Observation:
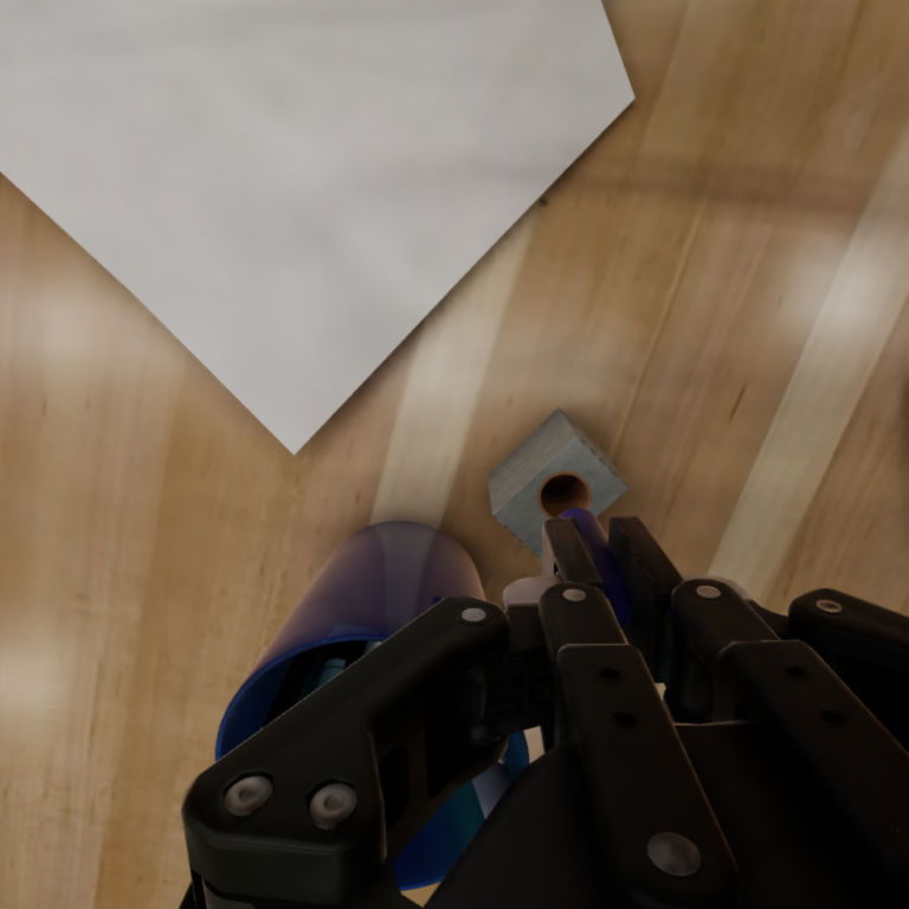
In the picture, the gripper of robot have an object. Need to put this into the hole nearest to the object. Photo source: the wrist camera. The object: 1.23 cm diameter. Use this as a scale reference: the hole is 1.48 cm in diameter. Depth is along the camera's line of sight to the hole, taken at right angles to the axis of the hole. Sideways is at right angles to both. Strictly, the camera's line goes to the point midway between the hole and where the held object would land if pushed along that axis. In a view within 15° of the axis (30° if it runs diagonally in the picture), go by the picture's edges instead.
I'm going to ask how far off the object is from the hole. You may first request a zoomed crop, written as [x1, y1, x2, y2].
[480, 430, 630, 580]
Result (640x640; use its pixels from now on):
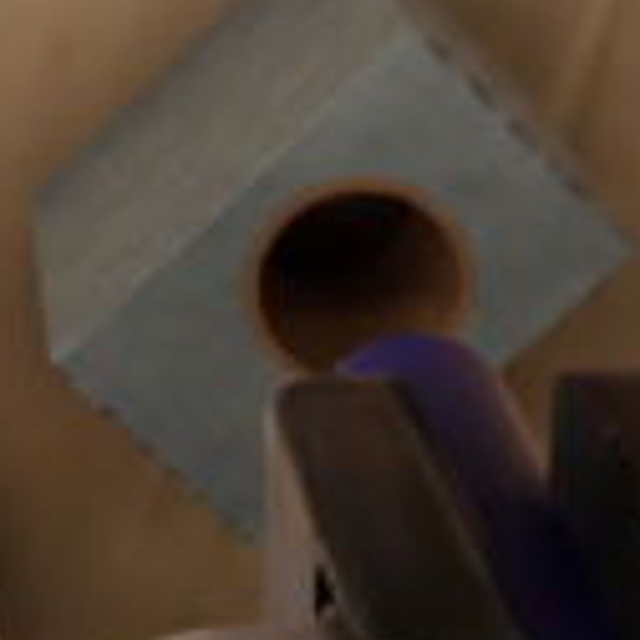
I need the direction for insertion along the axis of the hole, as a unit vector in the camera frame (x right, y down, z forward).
[0.00, -0.30, 0.95]
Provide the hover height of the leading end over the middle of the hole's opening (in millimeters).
28.7 mm
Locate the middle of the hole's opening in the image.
[359, 286]
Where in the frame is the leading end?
[412, 418]
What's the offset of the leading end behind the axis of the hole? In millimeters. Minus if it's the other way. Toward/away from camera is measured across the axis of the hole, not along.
-2.1
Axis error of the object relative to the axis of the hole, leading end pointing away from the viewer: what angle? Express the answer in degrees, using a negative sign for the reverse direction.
1
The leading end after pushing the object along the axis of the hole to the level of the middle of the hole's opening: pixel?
[347, 262]
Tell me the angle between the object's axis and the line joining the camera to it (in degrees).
24°
